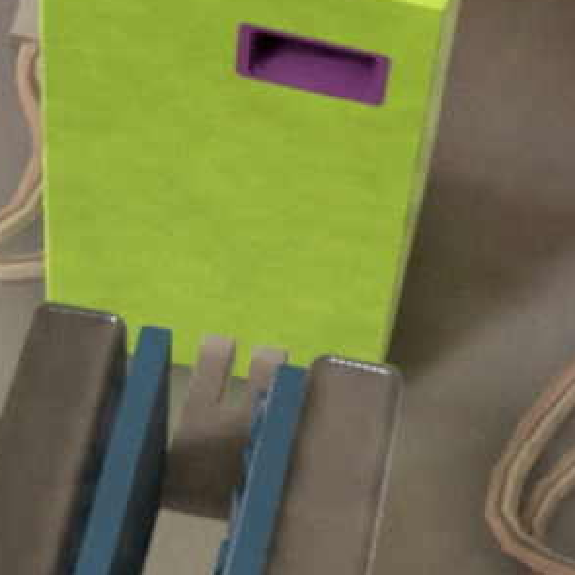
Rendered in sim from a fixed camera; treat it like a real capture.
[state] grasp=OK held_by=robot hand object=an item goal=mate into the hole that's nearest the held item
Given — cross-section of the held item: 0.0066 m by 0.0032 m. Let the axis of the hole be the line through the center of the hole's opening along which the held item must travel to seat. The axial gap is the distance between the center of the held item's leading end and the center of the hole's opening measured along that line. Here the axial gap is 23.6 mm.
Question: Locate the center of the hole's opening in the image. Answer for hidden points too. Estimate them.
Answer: [312, 65]
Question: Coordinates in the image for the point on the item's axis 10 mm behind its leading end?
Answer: [213, 470]
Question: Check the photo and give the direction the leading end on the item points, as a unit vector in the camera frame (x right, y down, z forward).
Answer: [0.15, -0.84, 0.52]
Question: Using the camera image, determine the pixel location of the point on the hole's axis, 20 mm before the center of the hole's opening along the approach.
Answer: [253, 293]
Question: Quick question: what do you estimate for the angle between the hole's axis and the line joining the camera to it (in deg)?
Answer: 58°
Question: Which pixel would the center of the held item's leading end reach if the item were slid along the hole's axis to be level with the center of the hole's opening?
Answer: [314, 82]
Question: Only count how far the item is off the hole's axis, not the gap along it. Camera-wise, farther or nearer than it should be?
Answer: Farther
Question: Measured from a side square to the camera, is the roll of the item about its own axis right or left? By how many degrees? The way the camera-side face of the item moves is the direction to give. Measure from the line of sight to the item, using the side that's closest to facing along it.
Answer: Left, 6°
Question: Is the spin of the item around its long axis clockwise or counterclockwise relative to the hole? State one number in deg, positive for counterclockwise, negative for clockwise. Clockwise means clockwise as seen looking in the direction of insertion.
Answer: 1
